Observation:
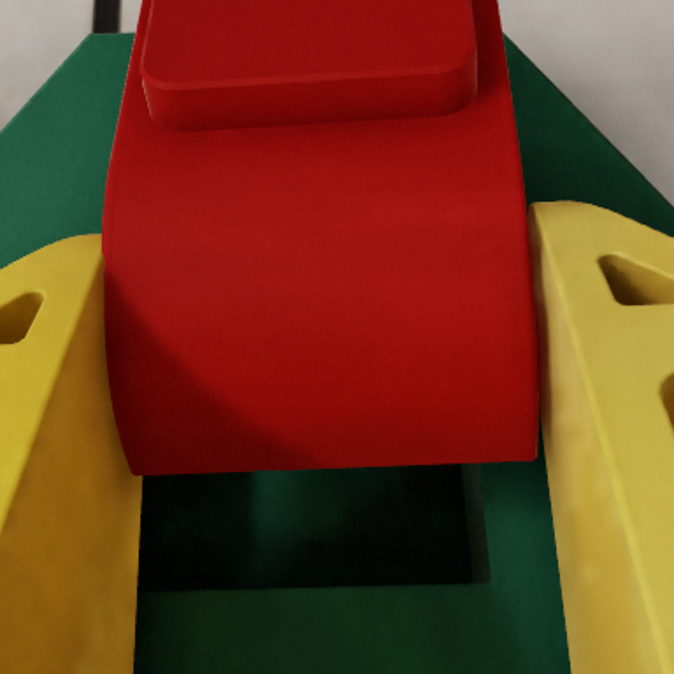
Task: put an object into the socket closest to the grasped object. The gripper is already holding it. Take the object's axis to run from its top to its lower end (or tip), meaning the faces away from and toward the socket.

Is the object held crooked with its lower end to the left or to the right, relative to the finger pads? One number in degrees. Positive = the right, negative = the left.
0.2

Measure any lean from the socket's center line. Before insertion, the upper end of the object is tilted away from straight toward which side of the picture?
Left

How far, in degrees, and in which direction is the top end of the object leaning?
4.3° to the left

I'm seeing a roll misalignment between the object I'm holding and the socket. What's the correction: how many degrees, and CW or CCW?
1.7° CCW

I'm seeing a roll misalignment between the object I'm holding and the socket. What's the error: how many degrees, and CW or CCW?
1.7° CW

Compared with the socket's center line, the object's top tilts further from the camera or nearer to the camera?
Further

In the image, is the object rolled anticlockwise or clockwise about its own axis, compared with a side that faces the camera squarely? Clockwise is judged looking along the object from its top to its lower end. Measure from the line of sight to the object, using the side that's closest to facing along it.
Clockwise

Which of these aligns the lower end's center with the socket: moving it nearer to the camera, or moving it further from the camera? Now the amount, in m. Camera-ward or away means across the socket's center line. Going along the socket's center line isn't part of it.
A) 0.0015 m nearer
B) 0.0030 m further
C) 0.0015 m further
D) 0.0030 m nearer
D

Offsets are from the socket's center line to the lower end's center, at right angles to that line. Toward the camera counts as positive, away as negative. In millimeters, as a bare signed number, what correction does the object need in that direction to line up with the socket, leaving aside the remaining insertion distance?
3.0

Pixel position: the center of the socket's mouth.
(294, 333)

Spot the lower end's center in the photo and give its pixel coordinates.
(333, 239)

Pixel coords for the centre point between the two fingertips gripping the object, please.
(320, 249)

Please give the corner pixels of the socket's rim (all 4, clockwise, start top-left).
(141, 140), (442, 132), (491, 583), (101, 593)

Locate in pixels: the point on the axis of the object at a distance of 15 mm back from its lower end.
(317, 118)

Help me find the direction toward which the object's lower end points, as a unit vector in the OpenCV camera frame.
[0.10, 0.75, 0.65]

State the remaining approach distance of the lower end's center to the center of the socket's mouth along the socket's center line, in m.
0.0113 m

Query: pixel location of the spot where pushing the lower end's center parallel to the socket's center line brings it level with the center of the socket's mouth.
(334, 304)

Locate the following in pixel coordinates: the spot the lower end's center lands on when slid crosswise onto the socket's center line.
(290, 269)

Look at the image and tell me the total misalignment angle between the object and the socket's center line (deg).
9.3
